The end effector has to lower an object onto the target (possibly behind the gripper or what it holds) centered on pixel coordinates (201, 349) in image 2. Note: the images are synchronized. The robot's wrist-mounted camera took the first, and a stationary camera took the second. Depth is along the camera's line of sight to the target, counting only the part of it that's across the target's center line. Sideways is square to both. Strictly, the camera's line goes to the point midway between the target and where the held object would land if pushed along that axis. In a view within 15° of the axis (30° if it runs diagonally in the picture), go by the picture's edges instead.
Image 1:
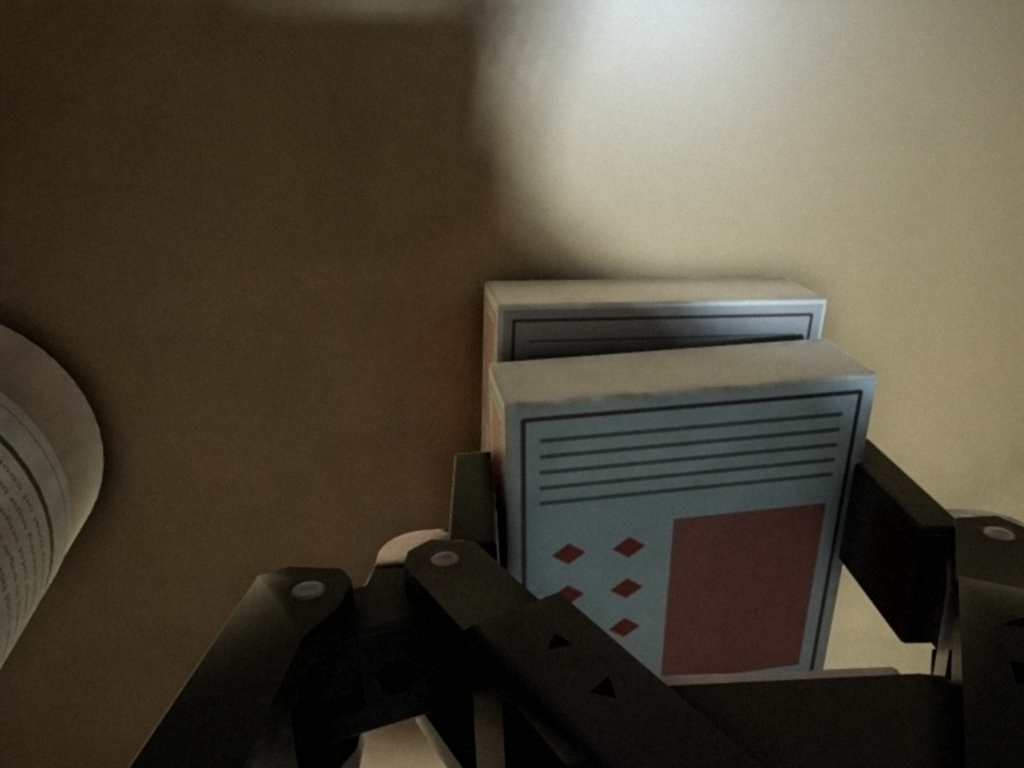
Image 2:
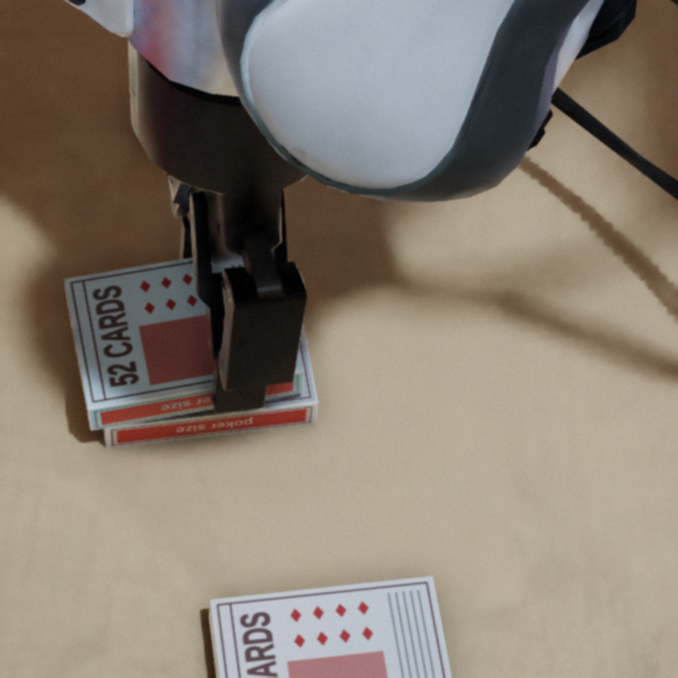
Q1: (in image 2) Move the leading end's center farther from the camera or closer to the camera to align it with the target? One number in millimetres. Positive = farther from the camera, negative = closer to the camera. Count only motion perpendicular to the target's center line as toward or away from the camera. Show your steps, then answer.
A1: Image 2: leading end at [184, 346], target at [201, 349]
Image 1: leading end at [648, 551], target at [648, 512]
Let g be the gap along the axis, d the offset away from image 2's camera, and s the offset to the right in image 2
s ≈ -7.4 mm
In image 2 it looks 0.8 mm out along the axis: 0.53 g + 0.85 d + 0.01 s = 0.8
In image 1 it looks 6.8 mm out along the axis: 0.58 g - 0.54 d - 0.61 s = 6.8
Solving: g = 3.1 mm, d = -0.9 mm
Answer: 0.9

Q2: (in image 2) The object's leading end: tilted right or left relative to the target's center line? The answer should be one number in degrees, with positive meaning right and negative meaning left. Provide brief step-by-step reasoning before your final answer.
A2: Leading end at [184, 346]
10 mm back along its center line: [183, 334]
If it were straight, that would be at [184, 334]
The difference has a component of 1.0 px left
At about 2.4 px/mm, that's 1.0 / 2.4 = 0.4 mm
Its tail end leans asin(0.4 / 10) = 2° that way, so its leading end points right
Answer: 2

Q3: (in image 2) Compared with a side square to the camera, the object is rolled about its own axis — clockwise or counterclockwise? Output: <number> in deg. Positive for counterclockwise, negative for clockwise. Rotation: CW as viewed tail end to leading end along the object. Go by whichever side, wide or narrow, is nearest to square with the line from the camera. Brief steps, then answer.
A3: Across its leading end, its midline runs from [78, 365] to [288, 328]
Square to the camera, that would run from [77, 355] to [290, 338]
So it's rolled about 7° counterclockwise
Answer: 7

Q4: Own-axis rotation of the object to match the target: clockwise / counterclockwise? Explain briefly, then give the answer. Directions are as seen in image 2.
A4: Across its leading end, its midline runs from [78, 365] to [288, 328]
Matched to the target, that would run from [77, 361] to [289, 332]
So it's rolled about 3° counterclockwise
Answer: Clockwise

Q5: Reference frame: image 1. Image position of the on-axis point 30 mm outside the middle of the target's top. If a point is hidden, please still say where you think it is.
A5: [703, 599]

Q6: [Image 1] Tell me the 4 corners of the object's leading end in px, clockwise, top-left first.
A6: [488, 362], [826, 336], [771, 695], [496, 734]

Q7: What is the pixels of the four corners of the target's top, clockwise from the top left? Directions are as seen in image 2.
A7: [86, 296], [294, 274], [319, 403], [103, 428]

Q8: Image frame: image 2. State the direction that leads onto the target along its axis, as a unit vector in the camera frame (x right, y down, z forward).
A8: [-0.07, 0.53, 0.85]

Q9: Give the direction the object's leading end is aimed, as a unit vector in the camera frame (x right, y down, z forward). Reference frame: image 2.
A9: [-0.02, 0.53, 0.85]

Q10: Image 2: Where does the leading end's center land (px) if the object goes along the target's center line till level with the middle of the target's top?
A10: [184, 350]

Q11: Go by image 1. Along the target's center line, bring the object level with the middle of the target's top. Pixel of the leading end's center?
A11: [644, 543]
